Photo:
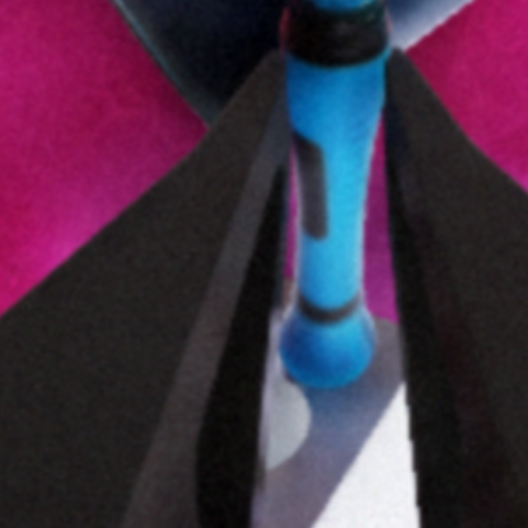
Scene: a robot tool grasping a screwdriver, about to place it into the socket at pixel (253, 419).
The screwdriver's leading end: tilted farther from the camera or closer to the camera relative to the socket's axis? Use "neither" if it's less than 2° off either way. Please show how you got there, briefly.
If it were straight, the screwdriver would be seen about 53° from end-on
It's seen about 37° from end-on
Its tail end leans 53 - 37 = 16° closer to the camera, so its leading end points farther from the camera
=> farther

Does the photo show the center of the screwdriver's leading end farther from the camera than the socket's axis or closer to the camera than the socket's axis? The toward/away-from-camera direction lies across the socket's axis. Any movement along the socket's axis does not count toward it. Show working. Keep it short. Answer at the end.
Leading end at x=326, y=341, socket at x=253, y=419
Gap along the axis ≈ 4.4 mm
Pushed straight in, it lands at x=326, y=366
Its miss has a component of 50.3 px farther from the camera
Scale that way ≈ 4.88 px/mm
Offset = 50.3 / 4.88 = 10.3 mm
=> farther

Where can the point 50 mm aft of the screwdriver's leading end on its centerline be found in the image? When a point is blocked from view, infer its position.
x=334, y=105

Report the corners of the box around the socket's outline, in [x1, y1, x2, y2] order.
[195, 373, 309, 472]

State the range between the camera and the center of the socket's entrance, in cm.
15.0 cm
